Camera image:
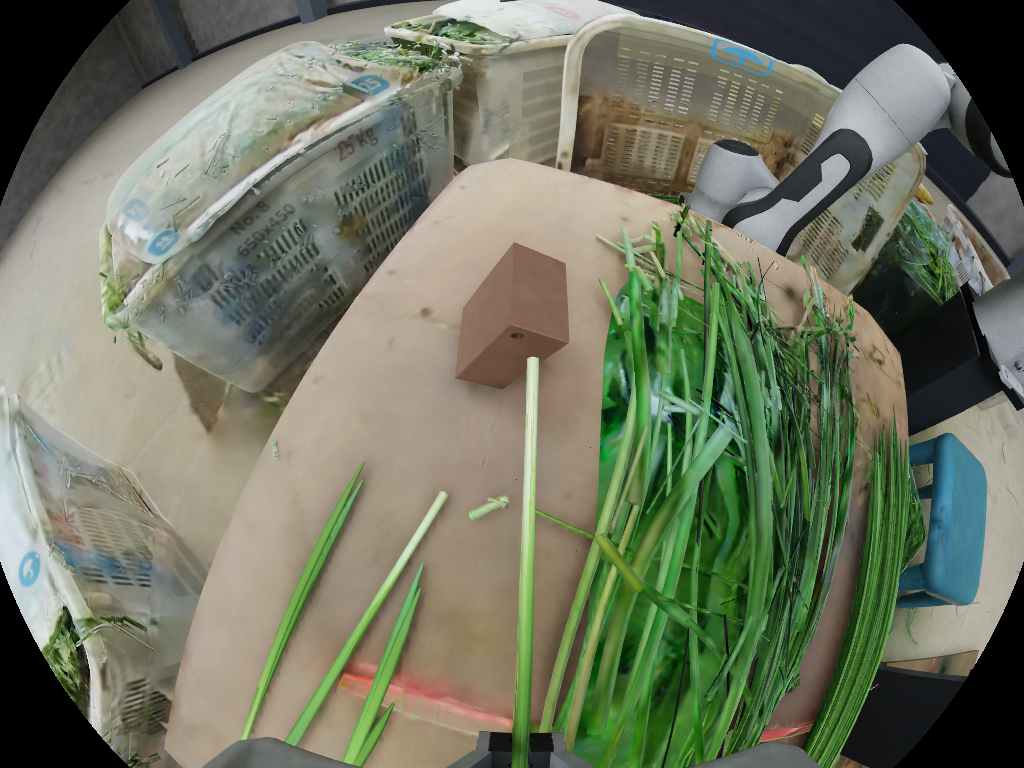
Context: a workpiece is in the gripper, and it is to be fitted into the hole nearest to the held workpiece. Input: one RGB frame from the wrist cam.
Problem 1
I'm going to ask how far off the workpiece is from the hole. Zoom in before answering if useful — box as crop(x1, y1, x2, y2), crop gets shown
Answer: crop(490, 320, 610, 440)
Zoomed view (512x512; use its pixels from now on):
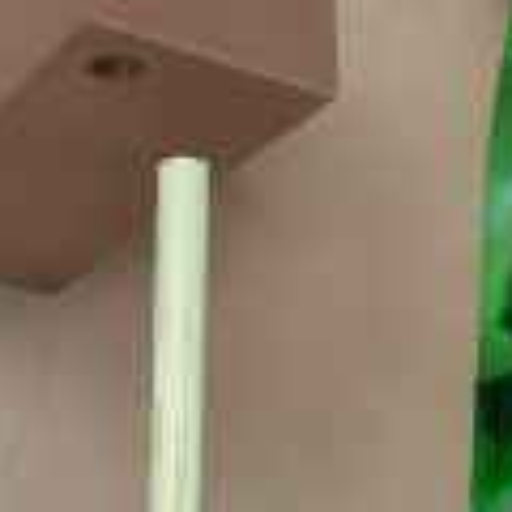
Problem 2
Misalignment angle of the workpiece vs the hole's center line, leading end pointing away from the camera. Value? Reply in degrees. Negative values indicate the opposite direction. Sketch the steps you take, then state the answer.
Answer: Leading end at (183, 156)
20 mm back along its center line: (179, 356)
If it were straight, that would be at (180, 348)
The difference has a component of 9.4 px farther from the camera
At about 3.67 px/mm, that's 9.4 / 3.67 = 2.6 mm
Its back end leans asin(2.6 / 20) = 7° that way, so its leading end points closer to the camera
Answer: -7
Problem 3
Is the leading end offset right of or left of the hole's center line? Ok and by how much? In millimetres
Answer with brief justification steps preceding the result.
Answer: Leading end at (183, 156), hole at (115, 67)
Gap along the axis ≈ 10.0 mm
Pushed straight in, it lands at (184, 67)
Its miss has a component of 69.0 px right
Scale that way ≈ 9.93 px/mm
Offset = 69.0 / 9.93 = 6.9 mm
Answer: right, 6.9 mm
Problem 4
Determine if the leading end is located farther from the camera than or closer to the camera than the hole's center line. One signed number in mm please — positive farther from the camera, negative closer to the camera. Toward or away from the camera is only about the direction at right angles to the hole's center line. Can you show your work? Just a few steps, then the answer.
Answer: Leading end at (183, 156), hole at (115, 67)
Gap along the axis ≈ 10.0 mm
Pushed straight in, it lands at (184, 67)
Its miss has a component of 2.2 px closer to the camera
Scale that way ≈ 4.98 px/mm
Offset = 2.2 / 4.98 = 0.4 mm
Answer: -0.4
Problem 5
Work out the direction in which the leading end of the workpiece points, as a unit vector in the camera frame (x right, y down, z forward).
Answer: [0.03, -0.96, 0.27]
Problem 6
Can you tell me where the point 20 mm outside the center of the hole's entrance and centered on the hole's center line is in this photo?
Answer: (109, 249)
